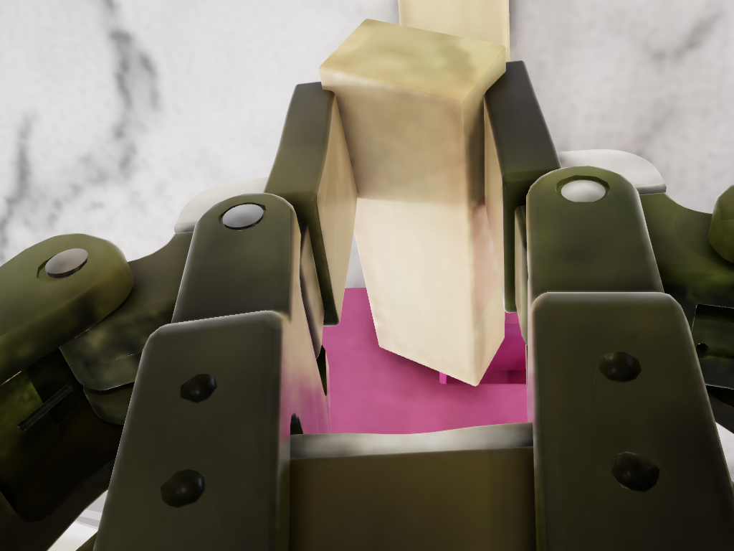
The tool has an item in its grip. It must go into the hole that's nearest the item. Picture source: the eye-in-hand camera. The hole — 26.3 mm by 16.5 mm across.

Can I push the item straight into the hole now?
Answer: Not yet. Turn the item 25.5° counterclockwise, as seen from its tail end. Move the item 1.25 cm right and 0.08 cm to the far side. Then guide it straight in.

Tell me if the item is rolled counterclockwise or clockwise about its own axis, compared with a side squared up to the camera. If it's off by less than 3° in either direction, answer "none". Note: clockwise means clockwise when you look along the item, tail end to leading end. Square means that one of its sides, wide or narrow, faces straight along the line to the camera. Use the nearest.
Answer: Clockwise

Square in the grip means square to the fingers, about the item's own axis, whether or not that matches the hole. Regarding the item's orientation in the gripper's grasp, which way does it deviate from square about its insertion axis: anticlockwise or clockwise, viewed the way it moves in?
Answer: Clockwise

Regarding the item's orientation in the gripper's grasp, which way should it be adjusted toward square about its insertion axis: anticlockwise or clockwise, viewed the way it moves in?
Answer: Anticlockwise

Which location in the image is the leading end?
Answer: (441, 342)

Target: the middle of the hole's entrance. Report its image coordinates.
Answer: (497, 352)

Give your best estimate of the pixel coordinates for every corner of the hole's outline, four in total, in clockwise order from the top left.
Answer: (441, 324), (554, 323), (559, 384), (439, 383)

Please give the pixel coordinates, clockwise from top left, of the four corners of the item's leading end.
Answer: (409, 300), (505, 337), (477, 388), (378, 347)

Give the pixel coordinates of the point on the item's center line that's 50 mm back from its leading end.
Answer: (423, 176)

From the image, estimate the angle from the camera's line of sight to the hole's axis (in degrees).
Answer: 33.3°

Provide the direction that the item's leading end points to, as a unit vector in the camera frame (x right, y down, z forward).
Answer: [0.14, 0.64, 0.75]

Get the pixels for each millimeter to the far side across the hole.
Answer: 3.7

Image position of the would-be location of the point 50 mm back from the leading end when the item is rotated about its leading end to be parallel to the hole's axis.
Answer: (421, 178)

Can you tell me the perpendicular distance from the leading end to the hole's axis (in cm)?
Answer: 1.25 cm
